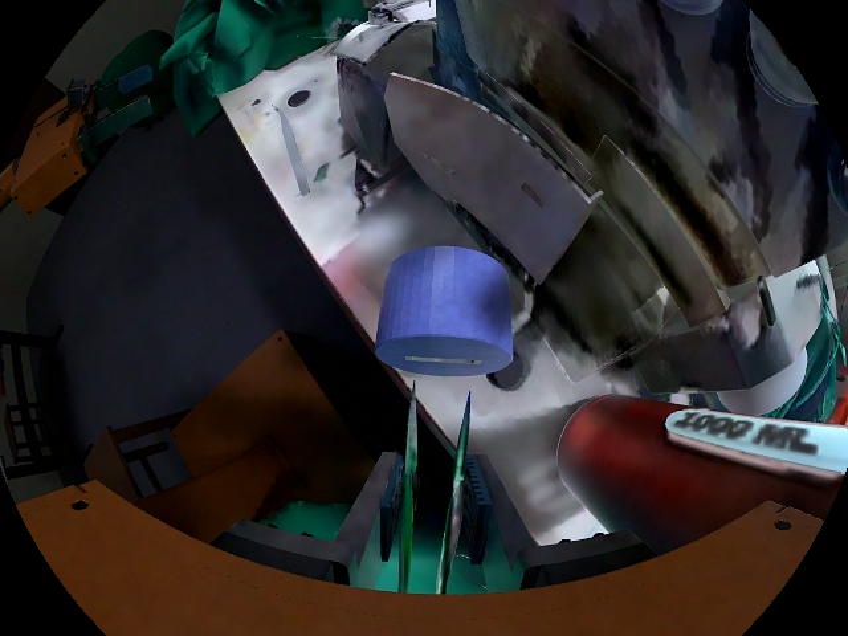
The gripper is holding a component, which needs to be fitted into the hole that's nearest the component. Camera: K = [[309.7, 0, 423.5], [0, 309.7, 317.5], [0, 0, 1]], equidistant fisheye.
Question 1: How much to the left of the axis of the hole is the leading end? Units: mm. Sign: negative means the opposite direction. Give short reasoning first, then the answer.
Leading end at (442, 383), hole at (443, 360)
Gap along the axis ≈ 12.6 mm
Pushed straight in, it lands at (444, 355)
Its miss has a component of 0.8 px to the right
Scale that way ≈ 2.22 px/mm
Offset = 0.8 / 2.22 = 0.4 mm
So: -0.4

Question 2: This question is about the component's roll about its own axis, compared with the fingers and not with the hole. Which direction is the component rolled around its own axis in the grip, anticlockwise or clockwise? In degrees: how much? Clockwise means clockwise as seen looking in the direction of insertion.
Clockwise, 11 degrees

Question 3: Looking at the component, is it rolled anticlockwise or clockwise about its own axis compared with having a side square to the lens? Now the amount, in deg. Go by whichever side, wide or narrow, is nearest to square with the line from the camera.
Clockwise, 12 degrees

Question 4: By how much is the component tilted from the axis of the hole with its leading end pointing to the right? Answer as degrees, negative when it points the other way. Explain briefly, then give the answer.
Leading end at (442, 383)
50 mm back along its center line: (432, 500)
If it were straight, that would be at (434, 501)
The difference has a component of 2.8 px to the left
At about 2.49 px/mm, that's 2.8 / 2.49 = 1.1 mm
Its back end leans asin(1.1 / 50) = 1° that way, so its leading end points to the right
So: 1

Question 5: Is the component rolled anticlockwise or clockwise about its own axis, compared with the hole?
Clockwise

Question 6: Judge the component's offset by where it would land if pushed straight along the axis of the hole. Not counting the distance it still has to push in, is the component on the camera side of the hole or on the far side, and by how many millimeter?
On the camera side, 7.8 mm.
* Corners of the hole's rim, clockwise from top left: (412, 357), (474, 360), (473, 363), (413, 360)
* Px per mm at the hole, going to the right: 2.2
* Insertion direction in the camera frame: [0.07, -0.91, 0.41]
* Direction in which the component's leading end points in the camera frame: [0.09, -0.91, 0.40]
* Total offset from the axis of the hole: 7.8 mm
